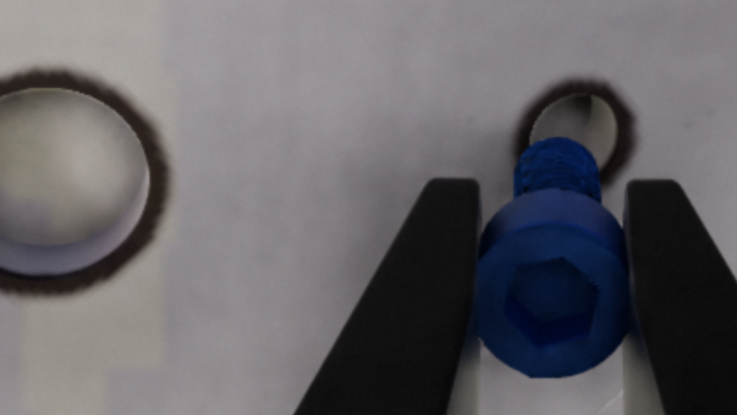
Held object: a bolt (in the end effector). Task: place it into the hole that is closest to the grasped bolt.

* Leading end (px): (556, 176)
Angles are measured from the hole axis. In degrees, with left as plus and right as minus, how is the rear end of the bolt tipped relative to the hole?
+15°
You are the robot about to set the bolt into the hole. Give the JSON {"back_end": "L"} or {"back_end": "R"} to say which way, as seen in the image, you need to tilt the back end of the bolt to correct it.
{"back_end": "R"}
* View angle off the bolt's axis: 19°
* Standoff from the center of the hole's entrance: 8 mm
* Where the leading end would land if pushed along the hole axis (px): (536, 149)
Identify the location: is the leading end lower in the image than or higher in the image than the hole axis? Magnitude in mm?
0 mm
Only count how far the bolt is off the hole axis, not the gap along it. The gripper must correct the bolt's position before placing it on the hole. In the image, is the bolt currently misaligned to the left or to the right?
To the left
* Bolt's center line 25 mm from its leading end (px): (553, 285)
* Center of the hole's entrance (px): (575, 141)
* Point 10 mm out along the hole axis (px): (604, 176)
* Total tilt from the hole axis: 15°
